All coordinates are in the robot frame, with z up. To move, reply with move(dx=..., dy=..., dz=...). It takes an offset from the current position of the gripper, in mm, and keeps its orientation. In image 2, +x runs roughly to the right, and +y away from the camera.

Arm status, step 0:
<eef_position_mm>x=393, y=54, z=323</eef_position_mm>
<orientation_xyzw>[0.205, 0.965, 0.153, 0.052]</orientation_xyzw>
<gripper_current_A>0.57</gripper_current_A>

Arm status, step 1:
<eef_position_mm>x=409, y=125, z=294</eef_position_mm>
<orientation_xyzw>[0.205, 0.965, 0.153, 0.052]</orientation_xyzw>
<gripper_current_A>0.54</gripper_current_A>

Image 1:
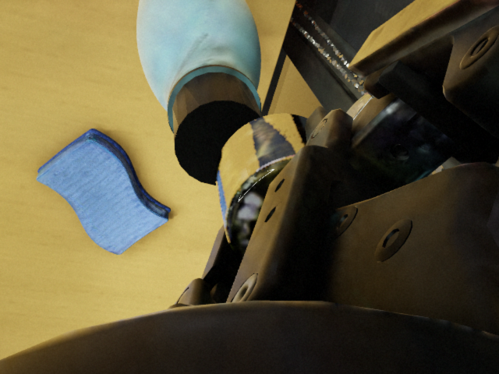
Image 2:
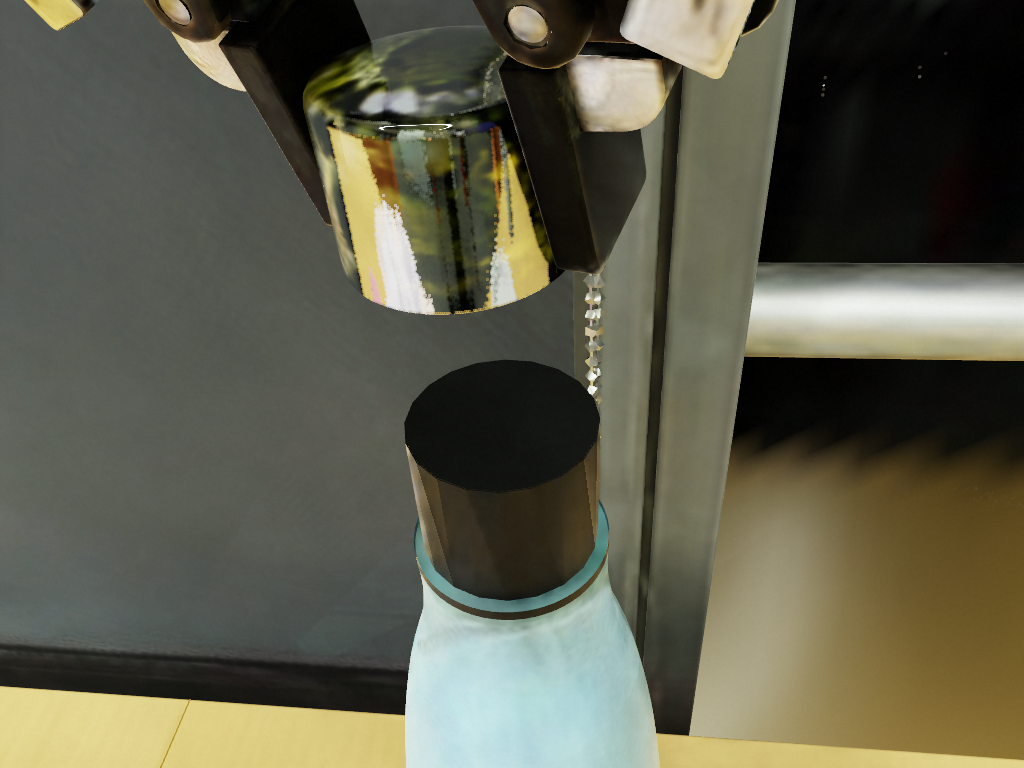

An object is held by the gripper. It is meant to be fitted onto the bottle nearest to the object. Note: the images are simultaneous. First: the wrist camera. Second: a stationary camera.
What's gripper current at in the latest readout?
0.54 A
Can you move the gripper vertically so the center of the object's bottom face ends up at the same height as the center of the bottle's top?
move(dx=0, dy=0, dz=-26)
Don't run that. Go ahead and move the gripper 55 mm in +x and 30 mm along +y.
move(dx=55, dy=30, dz=0)
